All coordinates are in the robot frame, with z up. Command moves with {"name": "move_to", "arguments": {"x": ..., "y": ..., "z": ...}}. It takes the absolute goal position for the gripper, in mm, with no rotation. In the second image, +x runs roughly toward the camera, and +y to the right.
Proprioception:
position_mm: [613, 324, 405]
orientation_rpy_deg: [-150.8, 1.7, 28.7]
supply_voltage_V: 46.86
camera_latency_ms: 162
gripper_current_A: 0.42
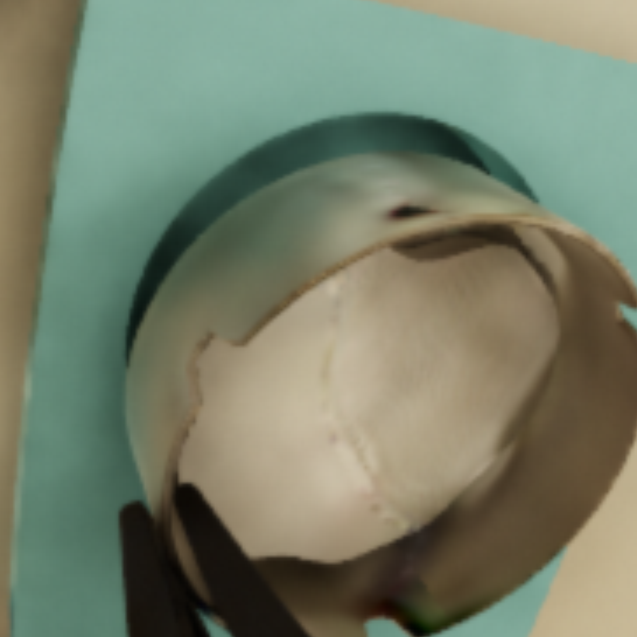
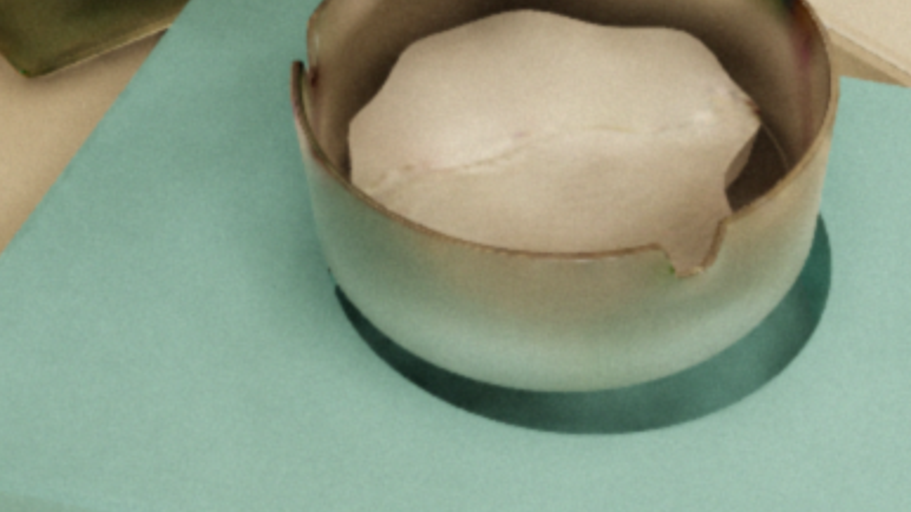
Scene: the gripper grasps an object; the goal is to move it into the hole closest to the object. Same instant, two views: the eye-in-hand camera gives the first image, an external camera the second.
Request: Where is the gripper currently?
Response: [613, 324, 405]
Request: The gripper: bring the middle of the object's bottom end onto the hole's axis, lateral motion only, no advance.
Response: {"name": "move_to", "arguments": {"x": 615, "y": 327, "z": 405}}
